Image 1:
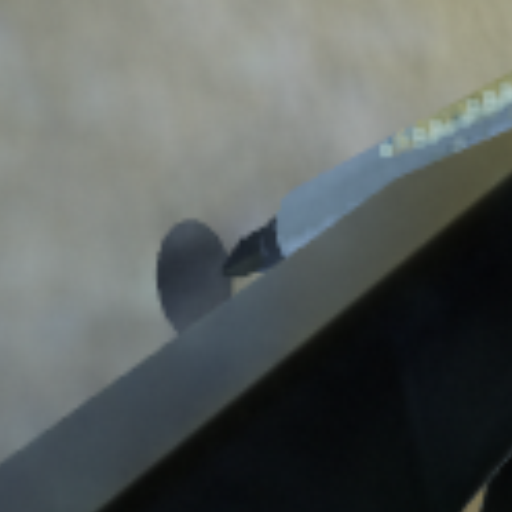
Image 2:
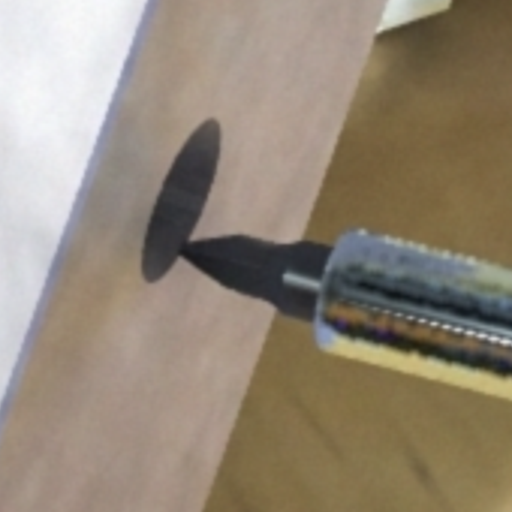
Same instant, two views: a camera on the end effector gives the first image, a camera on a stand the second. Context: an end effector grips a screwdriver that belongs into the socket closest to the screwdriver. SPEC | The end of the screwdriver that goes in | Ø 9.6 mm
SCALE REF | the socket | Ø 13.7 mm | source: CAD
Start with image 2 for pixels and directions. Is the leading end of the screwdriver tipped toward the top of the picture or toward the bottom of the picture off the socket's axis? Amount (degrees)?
Down, 8°

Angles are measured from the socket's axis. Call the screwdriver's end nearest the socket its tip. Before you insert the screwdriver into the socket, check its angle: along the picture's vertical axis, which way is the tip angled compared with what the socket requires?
Down

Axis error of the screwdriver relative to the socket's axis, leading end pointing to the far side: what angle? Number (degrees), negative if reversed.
3

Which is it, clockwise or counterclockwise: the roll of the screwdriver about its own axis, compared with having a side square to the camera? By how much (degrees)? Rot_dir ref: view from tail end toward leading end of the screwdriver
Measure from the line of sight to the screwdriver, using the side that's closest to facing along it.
Clockwise, 2°
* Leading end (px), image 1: x=224, y=271
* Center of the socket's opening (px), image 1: x=195, y=279
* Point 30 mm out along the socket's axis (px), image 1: x=404, y=162
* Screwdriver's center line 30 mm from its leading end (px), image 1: x=413, y=171
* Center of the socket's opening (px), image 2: x=182, y=200
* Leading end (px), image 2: x=180, y=249
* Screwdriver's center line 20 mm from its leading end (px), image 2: x=425, y=311
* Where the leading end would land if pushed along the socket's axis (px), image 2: x=164, y=242
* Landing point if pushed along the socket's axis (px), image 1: x=214, y=277
